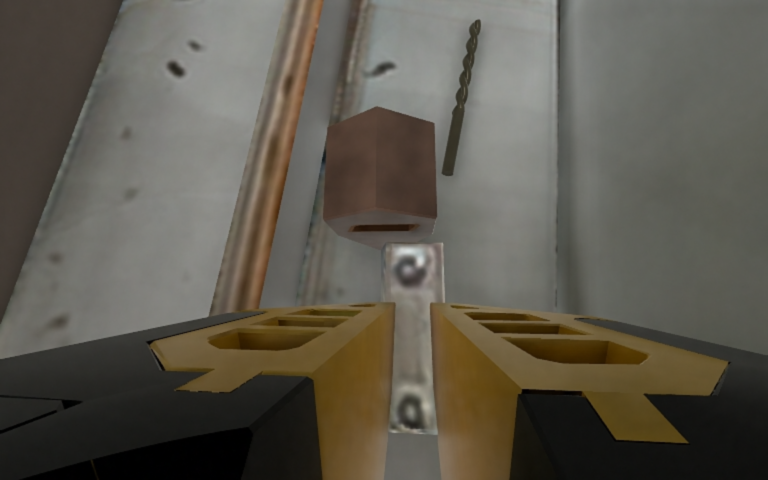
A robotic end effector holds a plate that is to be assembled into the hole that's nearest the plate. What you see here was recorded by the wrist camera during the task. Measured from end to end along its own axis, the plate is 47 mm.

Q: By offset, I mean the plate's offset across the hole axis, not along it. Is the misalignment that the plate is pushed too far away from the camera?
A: No
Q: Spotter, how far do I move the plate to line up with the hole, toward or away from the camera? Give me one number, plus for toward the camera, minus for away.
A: -4 mm
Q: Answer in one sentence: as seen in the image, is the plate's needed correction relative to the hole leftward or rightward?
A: Its needed correction is leftward.
